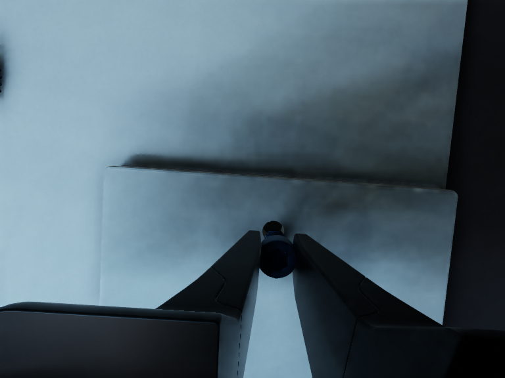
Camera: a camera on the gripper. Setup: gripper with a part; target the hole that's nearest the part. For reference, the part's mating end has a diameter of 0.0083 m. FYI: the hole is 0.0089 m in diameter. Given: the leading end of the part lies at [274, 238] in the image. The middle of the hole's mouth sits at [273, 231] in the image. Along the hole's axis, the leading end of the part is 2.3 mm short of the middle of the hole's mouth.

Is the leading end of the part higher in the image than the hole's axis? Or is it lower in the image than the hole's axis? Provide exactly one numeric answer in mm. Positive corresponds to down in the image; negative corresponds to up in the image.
3
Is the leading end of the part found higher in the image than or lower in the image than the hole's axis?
Lower
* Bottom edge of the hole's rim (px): [273, 241]
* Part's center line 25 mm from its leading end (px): [276, 256]
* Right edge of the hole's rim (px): [284, 231]
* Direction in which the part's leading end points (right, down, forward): [0.04, -0.08, 1.00]
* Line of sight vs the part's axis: 14°
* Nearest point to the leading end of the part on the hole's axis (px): [273, 232]
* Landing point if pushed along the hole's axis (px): [274, 237]
